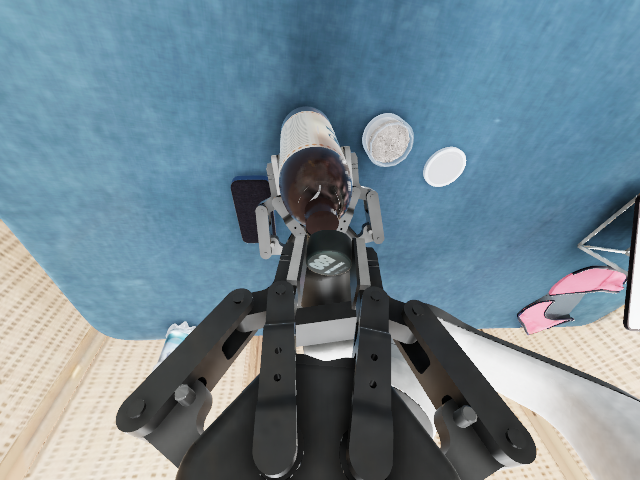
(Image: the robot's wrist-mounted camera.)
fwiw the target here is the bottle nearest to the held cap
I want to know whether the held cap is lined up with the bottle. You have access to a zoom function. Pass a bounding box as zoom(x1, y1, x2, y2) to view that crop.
zoom(270, 190, 380, 300)
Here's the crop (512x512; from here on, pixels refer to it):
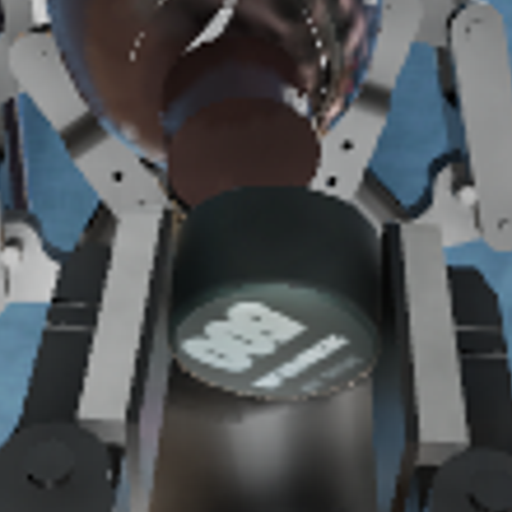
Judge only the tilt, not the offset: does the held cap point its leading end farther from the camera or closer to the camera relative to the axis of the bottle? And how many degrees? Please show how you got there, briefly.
Leading end at (277, 248)
10 mm back along its center line: (274, 310)
If it were straight, that would be at (287, 300)
The difference has a component of 9.3 px farther from the camera
At about 5.39 px/mm, that's 9.3 / 5.39 = 1.7 mm
Its back end leans asin(1.7 / 10) = 10° that way, so its leading end points closer to the camera
Answer: closer, 10°
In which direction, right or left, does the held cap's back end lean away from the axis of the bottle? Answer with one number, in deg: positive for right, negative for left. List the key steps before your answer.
Leading end at (277, 248)
10 mm back along its center line: (274, 310)
If it were straight, that would be at (287, 300)
The difference has a component of 14.6 px left
At about 7.7 px/mm, that's 14.6 / 7.7 = 1.9 mm
Its back end leans asin(1.9 / 10) = 11° that way, so its leading end points right
Answer: -11
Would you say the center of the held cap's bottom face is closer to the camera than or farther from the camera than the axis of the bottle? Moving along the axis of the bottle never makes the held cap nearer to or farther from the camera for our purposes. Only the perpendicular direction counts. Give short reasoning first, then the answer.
Leading end at (277, 248), bottle at (243, 161)
Gap along the axis ≈ 24.7 mm
Pushed straight on, it lands at (256, 139)
Its miss has a component of 18.6 px closer to the camera
Scale that way ≈ 5.18 px/mm
Offset = 18.6 / 5.18 = 3.6 mm
Answer: closer
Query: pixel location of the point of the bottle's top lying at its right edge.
(321, 146)
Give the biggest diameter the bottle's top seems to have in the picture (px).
156 px
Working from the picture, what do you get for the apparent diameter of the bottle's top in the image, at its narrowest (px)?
123 px
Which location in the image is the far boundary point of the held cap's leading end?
(290, 305)
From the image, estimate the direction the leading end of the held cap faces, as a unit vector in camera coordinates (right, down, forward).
[0.06, -0.80, 0.60]
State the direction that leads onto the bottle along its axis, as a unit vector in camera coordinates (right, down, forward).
[-0.10, -0.66, 0.75]
